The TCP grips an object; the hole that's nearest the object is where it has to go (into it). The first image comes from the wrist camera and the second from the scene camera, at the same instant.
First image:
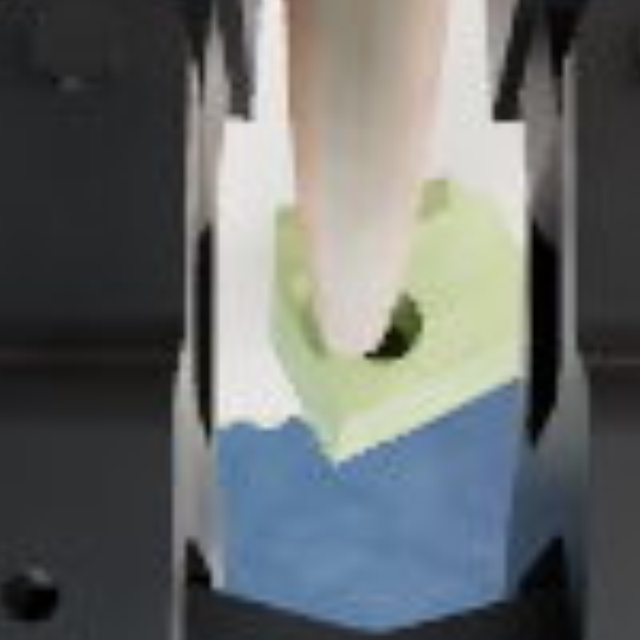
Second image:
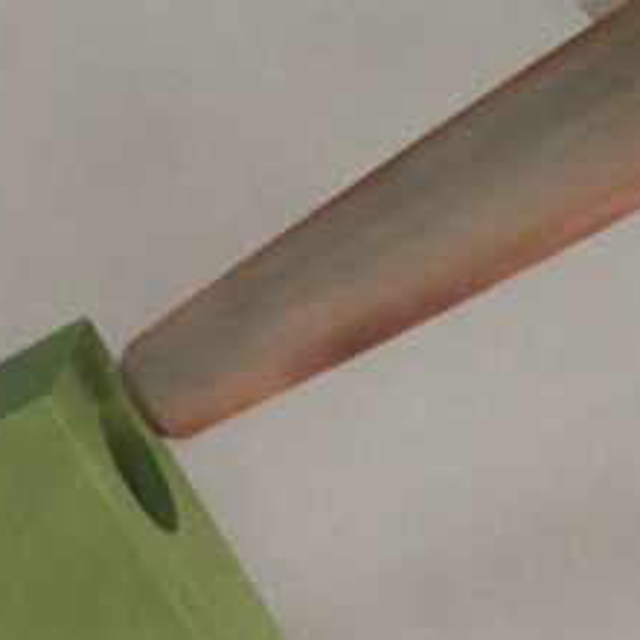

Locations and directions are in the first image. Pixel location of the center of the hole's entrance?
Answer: (380, 322)
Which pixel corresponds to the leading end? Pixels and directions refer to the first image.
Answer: (352, 328)
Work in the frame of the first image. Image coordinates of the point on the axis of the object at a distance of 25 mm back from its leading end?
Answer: (355, 265)
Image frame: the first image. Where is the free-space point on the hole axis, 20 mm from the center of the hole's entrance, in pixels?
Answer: (393, 279)
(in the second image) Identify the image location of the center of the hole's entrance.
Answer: (138, 466)
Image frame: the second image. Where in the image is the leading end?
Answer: (140, 401)
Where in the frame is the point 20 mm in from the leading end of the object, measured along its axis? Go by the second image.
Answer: (347, 278)
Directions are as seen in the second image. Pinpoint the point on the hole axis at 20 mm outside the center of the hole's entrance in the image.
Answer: (346, 355)
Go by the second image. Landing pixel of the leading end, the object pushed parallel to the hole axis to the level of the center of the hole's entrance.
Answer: (109, 418)
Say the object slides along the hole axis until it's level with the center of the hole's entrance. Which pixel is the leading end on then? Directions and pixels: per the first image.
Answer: (350, 334)
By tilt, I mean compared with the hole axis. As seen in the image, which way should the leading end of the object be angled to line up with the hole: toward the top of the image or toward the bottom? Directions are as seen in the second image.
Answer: top
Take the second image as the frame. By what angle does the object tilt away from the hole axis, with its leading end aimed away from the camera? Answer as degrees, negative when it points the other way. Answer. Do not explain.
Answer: -4
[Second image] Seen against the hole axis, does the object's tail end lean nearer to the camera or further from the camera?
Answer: further
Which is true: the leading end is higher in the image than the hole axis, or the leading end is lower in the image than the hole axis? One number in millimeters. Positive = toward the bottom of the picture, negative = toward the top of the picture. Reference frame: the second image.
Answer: -4.7
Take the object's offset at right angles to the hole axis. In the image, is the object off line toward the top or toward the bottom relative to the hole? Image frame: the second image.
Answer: Toward the top
